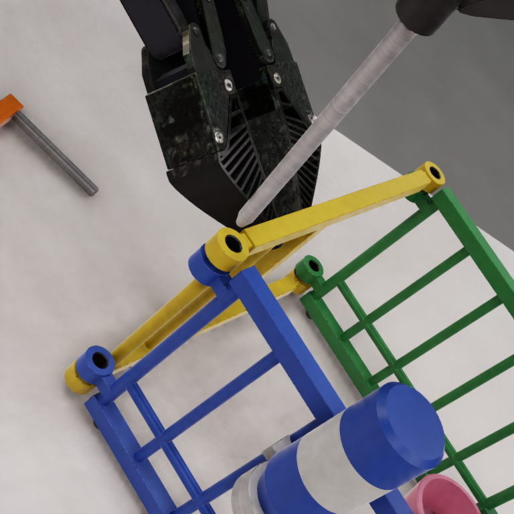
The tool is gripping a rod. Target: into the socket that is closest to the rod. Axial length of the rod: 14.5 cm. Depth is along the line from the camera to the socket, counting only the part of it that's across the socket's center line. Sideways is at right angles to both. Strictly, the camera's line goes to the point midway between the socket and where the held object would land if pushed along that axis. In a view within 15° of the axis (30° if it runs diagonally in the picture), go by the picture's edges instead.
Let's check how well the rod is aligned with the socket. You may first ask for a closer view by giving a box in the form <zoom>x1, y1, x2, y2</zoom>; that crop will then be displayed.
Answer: <zoom>200, 150, 310, 260</zoom>
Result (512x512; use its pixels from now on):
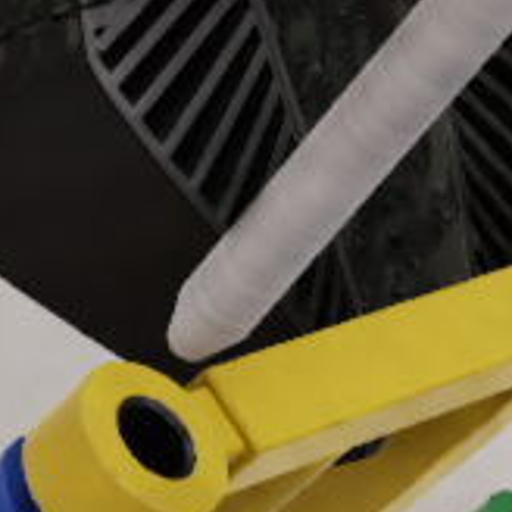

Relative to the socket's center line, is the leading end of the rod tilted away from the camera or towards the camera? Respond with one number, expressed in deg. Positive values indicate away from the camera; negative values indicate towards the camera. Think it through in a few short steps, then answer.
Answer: Leading end at (188, 341)
30 mm back along its center line: (364, 134)
If it were straight, that would be at (444, 113)
The difference has a component of 59.9 px towards the camera
At about 7.54 px/mm, that's 59.9 / 7.54 = 7.9 mm
Its rear end leans asin(7.9 / 30) = 15° that way, so its leading end points away from the camera
Answer: 15

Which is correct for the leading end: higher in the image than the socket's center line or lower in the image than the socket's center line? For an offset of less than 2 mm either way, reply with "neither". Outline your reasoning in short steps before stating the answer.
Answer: Leading end at (188, 341), socket at (156, 437)
Gap along the axis ≈ 7.6 mm
Pushed straight in, it lands at (128, 395)
Its miss has a component of 50.4 px up in the image
Scale that way ≈ 13.21 px/mm
Offset = 50.4 / 13.21 = 3.8 mm
Answer: higher

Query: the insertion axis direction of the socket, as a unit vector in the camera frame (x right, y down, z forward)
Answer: [-0.62, 0.52, 0.59]

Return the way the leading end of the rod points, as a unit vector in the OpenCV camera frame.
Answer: [-0.42, 0.45, 0.78]
